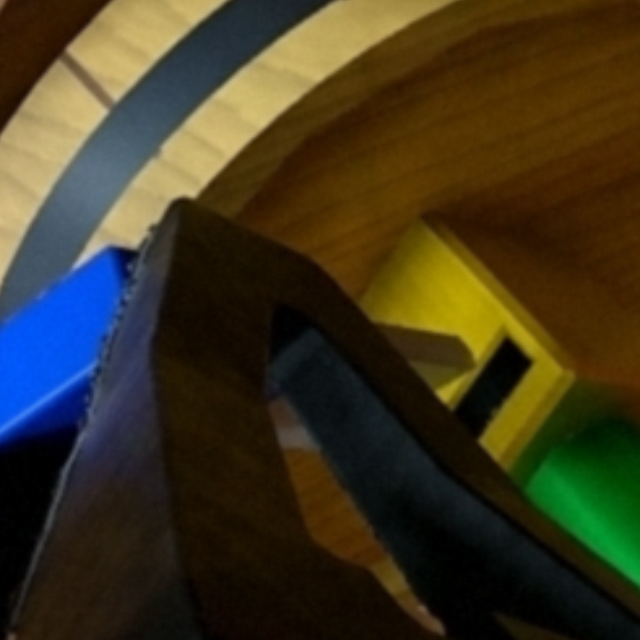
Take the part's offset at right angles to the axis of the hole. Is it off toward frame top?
Yes
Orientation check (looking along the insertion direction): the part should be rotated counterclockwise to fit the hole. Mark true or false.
True
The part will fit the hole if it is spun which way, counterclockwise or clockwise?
counterclockwise
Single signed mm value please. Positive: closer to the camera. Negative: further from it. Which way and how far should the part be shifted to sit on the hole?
-5
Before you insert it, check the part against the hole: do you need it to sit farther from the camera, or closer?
Farther
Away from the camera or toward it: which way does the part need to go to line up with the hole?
away
